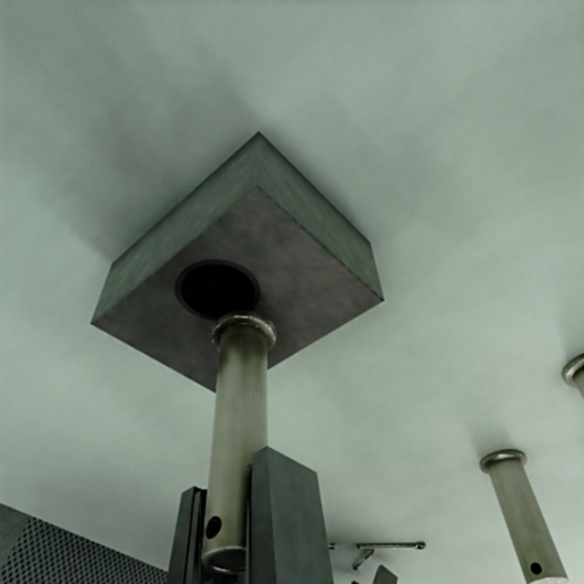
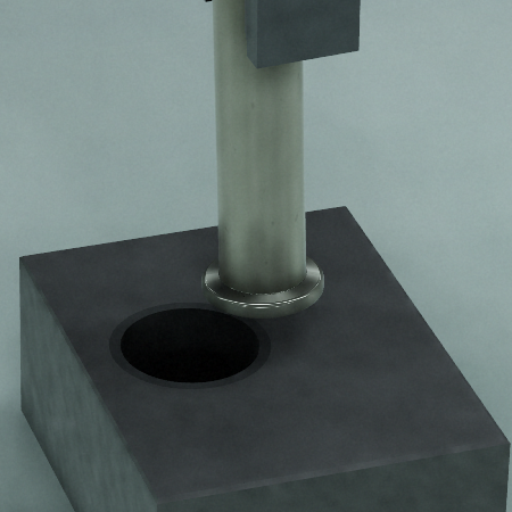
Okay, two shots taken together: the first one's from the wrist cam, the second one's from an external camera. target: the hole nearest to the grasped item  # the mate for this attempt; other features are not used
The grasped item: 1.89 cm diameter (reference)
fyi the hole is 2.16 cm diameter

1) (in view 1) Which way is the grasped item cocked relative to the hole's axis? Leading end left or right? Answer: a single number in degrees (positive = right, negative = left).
0
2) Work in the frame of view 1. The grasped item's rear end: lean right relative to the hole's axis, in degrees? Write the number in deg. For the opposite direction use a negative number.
0
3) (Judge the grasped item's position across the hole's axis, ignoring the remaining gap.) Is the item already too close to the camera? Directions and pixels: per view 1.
No
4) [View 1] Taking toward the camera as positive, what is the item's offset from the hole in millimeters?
-8 mm
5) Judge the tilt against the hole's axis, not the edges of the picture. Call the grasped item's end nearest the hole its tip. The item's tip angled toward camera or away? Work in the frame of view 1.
away
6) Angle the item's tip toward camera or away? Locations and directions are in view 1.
toward
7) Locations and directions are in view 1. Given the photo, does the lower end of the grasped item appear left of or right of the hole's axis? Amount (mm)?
9 mm right
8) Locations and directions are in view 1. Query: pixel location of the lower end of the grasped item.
(244, 332)
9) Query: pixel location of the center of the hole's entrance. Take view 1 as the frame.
(217, 292)
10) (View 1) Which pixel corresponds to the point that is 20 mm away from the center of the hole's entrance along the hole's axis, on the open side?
(212, 344)
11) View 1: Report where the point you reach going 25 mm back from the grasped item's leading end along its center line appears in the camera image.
(241, 402)
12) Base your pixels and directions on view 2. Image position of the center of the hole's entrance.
(190, 345)
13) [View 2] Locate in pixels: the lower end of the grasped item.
(262, 289)
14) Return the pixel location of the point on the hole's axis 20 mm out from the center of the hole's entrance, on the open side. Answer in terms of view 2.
(191, 234)
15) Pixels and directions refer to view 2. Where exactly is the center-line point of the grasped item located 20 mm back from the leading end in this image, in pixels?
(260, 175)
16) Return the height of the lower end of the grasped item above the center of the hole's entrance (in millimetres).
8
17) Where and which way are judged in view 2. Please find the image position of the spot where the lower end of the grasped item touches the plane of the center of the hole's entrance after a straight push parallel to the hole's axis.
(261, 334)
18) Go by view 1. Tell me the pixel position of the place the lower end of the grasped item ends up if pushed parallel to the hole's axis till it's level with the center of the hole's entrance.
(245, 312)
